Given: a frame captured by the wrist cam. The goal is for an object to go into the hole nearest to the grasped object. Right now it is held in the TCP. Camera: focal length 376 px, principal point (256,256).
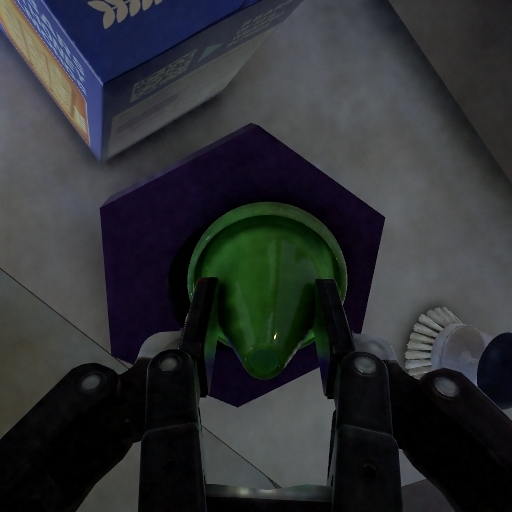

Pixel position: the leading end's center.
(267,277)
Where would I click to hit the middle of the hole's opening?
(246,288)
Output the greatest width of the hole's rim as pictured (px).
156 px
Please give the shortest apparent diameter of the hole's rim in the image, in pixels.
137 px
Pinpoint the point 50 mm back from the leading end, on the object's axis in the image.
(266,331)
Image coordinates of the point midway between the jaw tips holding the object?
(266,297)
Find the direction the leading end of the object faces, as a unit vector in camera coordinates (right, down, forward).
[0.04, -0.30, 0.95]
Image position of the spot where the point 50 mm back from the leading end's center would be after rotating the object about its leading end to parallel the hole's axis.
(294,341)
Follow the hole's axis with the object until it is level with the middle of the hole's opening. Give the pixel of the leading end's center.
(263,269)
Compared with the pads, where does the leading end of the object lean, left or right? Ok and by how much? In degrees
right, 1 degree
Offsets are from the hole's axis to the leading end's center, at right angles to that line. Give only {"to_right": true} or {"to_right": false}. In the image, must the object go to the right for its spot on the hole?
{"to_right": false}
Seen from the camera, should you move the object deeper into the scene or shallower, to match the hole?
Deeper
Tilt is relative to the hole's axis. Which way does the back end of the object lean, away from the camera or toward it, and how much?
Toward the camera, 8 degrees.
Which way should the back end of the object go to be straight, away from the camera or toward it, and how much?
Away from the camera, 8 degrees.
